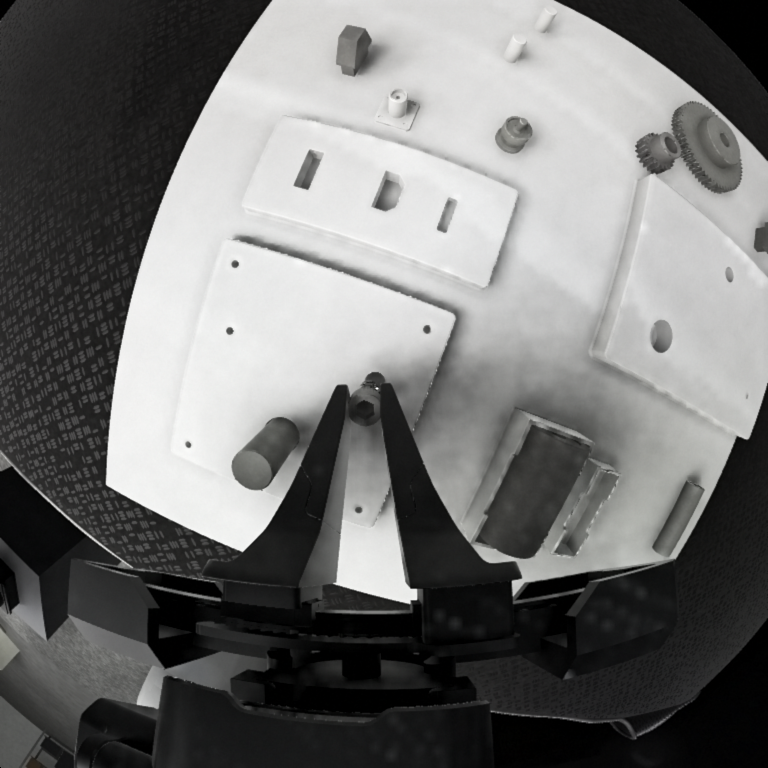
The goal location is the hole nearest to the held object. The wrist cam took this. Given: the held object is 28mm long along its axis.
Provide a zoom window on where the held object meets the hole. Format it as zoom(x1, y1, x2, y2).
zoom(320, 340, 420, 440)
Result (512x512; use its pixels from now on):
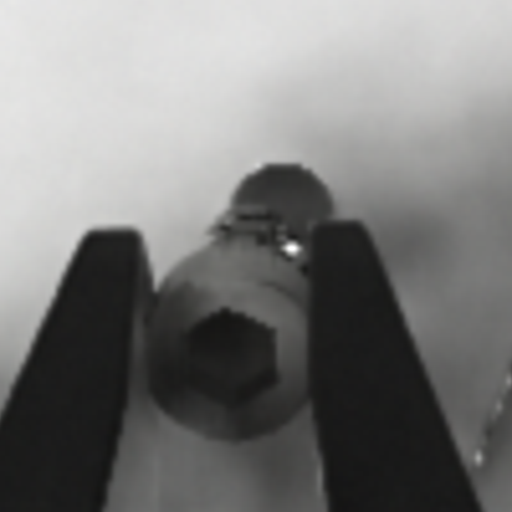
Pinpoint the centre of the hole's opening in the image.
(282, 216)
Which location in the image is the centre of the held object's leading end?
(250, 250)
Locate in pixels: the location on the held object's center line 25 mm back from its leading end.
(232, 344)
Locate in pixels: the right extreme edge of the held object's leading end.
(300, 250)
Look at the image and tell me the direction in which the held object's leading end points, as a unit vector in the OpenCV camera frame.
[0.02, -0.26, 0.97]
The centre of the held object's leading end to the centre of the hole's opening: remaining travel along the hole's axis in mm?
Hard to tell from nearly end-on: about 0 to 6 mm. A side view would settle it.
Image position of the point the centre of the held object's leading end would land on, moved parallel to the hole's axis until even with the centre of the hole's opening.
(251, 248)
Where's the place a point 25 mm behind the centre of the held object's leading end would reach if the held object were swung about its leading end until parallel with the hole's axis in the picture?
(237, 316)
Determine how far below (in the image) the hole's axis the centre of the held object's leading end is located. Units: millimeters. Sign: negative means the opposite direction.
+2.8
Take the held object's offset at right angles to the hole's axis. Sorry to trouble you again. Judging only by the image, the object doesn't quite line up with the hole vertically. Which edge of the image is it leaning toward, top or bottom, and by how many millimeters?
Bottom, 2.8 mm
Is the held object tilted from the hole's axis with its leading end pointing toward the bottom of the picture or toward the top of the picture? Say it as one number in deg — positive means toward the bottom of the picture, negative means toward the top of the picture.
-4.8
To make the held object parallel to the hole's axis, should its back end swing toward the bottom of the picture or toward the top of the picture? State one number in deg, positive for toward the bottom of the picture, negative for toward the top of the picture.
-4.8
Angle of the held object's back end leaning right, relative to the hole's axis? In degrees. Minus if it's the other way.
-1.0
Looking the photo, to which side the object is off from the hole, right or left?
Left
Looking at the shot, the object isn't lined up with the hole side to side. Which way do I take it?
Right
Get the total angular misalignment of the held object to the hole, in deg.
4.9°
